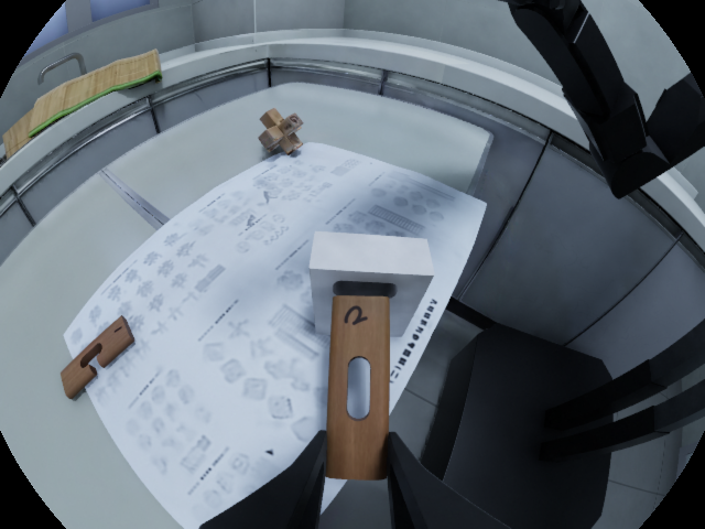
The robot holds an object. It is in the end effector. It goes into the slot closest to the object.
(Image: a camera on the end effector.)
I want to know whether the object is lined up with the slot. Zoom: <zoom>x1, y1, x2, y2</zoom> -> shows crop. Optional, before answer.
<zoom>210, 249, 490, 529</zoom>
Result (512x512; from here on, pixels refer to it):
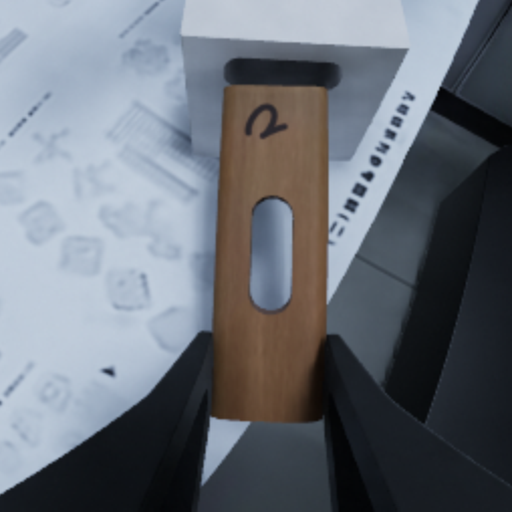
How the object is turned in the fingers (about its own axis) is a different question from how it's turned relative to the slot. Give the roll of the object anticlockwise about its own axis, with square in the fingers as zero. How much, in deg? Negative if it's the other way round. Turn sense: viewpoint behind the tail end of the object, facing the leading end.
+1.3
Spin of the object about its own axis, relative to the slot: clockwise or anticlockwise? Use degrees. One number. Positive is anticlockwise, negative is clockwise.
+5.5
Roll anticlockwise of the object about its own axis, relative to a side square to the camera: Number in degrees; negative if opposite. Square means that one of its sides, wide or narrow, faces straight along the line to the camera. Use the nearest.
+0.6
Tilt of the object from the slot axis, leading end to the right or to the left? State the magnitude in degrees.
Right, 1.1 degrees
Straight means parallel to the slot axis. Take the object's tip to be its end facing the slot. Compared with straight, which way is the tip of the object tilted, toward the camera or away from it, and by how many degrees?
Toward the camera, 14.8°
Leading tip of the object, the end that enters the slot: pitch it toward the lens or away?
Away
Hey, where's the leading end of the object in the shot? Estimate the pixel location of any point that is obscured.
(275, 91)
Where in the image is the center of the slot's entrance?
(283, 75)
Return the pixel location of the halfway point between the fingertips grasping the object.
(268, 349)
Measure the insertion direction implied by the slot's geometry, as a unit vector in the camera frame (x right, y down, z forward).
[0.02, -0.77, 0.64]
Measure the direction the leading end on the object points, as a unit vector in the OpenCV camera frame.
[0.03, -0.91, 0.42]
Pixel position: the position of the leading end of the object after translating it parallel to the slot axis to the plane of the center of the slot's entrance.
(275, 74)
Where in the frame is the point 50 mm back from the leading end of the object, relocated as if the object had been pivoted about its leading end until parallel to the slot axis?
(274, 272)
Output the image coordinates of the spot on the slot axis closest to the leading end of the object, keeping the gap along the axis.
(283, 91)
